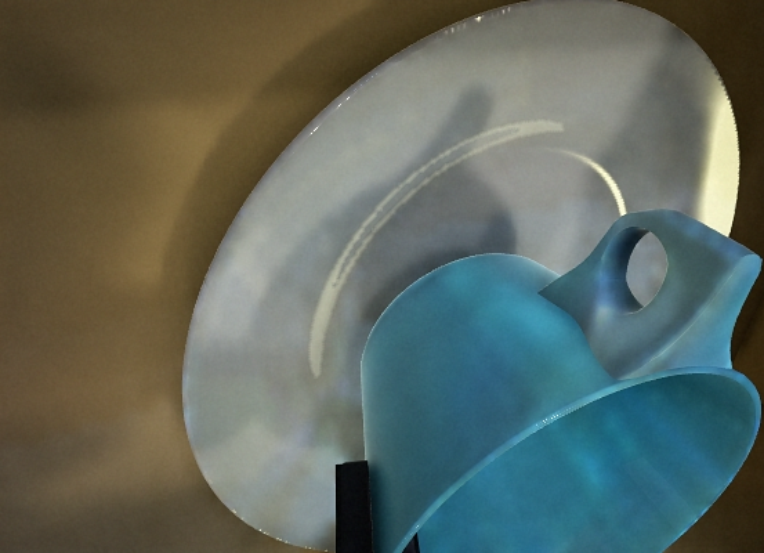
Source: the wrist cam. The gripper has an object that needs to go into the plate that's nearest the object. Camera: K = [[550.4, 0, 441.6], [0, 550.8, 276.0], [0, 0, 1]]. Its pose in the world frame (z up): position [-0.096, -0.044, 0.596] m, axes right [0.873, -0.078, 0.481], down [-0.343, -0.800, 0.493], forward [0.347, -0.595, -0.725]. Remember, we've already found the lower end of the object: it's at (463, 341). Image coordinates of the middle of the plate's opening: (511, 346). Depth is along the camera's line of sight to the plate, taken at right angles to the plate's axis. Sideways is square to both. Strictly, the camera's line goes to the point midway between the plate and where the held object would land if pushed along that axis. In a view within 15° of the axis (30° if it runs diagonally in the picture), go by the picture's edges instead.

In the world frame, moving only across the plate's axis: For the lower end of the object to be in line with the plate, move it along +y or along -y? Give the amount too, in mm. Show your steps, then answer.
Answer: Move right ≈ 10.6 mm, along [0.88, 0.48, 0.00]
Move to the far side ≈ 26.5 mm, along [0.48, -0.88, 0.00]
y: 10.6 × 0.48 + 26.5 × -0.88 = -18.2 mm
Answer: -y, 18.2 mm
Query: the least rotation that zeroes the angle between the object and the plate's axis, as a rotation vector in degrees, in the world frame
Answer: [-2, 6, 0]
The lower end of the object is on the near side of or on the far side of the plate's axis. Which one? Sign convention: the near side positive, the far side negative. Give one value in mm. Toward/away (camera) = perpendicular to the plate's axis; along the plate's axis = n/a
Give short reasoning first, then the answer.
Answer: Leading end at (463, 341), plate at (511, 346)
Gap along the axis ≈ 5.5 mm
Pushed straight in, it lands at (454, 331)
Its miss has a component of 49.6 px to the near side
Scale that way ≈ 1.87 px/mm
Offset = 49.6 / 1.87 = 26.5 mm
Answer: 26.5
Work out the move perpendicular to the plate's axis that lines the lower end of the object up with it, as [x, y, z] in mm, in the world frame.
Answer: [22.0, -18.3, 0.0]
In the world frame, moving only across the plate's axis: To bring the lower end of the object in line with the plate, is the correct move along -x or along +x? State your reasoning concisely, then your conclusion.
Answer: Move right ≈ 10.6 mm, along [0.88, 0.48, 0.00]
Move to the far side ≈ 26.5 mm, along [0.48, -0.88, 0.00]
x: 10.6 × 0.88 + 26.5 × 0.48 = 22.0 mm
Answer: +x
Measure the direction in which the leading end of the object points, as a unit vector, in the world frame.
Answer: [0.11, 0.04, -0.99]
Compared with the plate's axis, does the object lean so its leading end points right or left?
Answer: Right
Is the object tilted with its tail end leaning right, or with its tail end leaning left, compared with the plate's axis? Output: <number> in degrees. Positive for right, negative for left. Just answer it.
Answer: -6
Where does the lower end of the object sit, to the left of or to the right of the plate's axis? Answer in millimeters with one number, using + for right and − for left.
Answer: -10.6
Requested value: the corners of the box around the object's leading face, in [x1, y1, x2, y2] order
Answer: [360, 251, 555, 417]
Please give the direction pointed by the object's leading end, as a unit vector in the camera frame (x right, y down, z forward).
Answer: [-0.39, -0.56, 0.73]
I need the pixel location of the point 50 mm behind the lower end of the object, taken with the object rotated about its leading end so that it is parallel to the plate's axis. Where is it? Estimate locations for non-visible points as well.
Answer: (566, 458)
